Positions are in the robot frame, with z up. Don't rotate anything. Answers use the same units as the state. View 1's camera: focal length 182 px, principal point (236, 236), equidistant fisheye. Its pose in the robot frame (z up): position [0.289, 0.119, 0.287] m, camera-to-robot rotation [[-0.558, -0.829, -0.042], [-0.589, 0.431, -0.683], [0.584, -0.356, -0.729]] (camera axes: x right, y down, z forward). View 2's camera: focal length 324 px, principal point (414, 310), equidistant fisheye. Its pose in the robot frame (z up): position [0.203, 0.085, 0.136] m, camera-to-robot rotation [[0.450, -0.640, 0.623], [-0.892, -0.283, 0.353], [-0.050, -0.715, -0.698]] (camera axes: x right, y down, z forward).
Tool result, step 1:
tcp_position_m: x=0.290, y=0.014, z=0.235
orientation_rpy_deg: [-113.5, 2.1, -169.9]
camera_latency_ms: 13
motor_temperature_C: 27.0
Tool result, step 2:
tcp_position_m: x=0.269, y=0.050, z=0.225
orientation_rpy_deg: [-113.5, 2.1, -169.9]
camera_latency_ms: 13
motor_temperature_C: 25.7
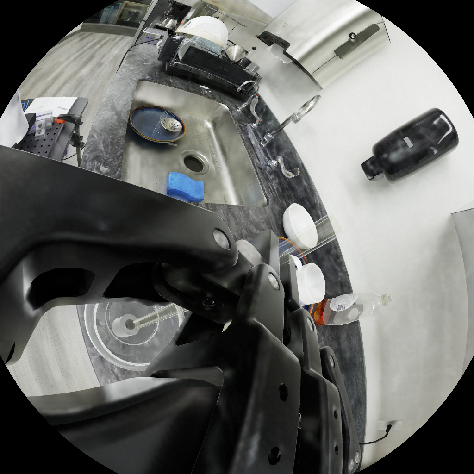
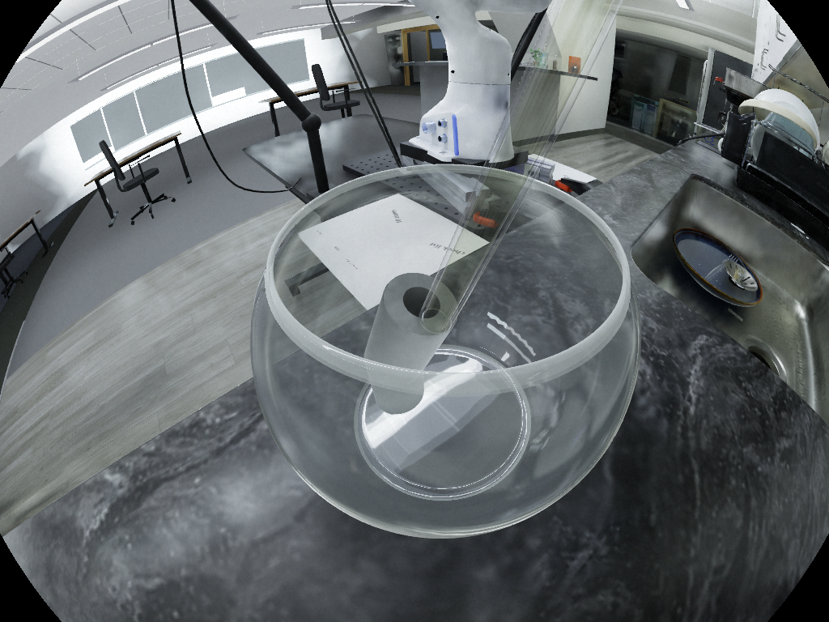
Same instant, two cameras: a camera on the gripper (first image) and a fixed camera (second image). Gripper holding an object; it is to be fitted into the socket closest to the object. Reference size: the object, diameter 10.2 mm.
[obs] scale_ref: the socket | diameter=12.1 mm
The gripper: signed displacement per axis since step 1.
x=-0.021, y=0.036, z=-0.010
